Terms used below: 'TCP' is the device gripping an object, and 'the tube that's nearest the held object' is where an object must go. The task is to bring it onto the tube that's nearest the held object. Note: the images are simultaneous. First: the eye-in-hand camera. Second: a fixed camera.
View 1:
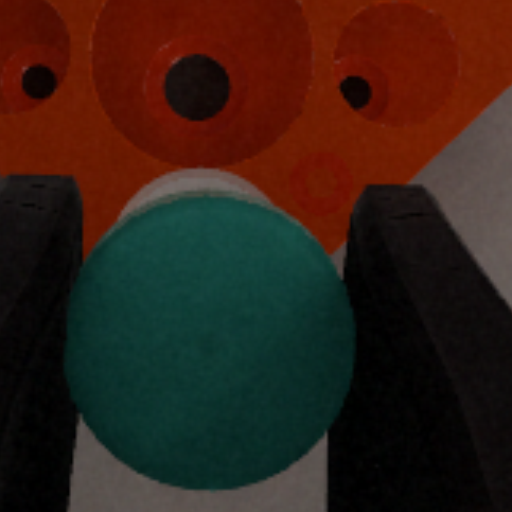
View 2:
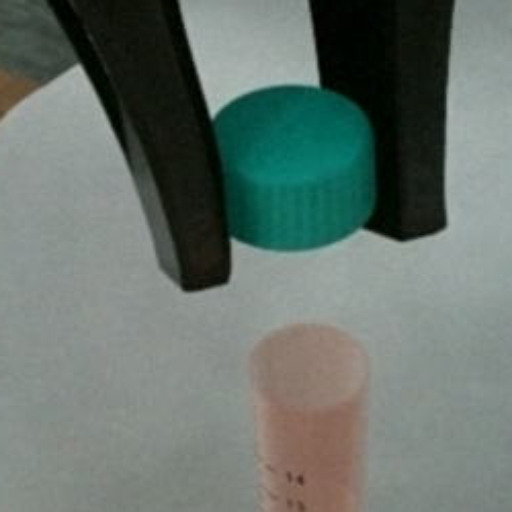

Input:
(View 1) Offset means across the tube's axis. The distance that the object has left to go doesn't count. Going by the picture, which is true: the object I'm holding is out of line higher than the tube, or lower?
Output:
lower
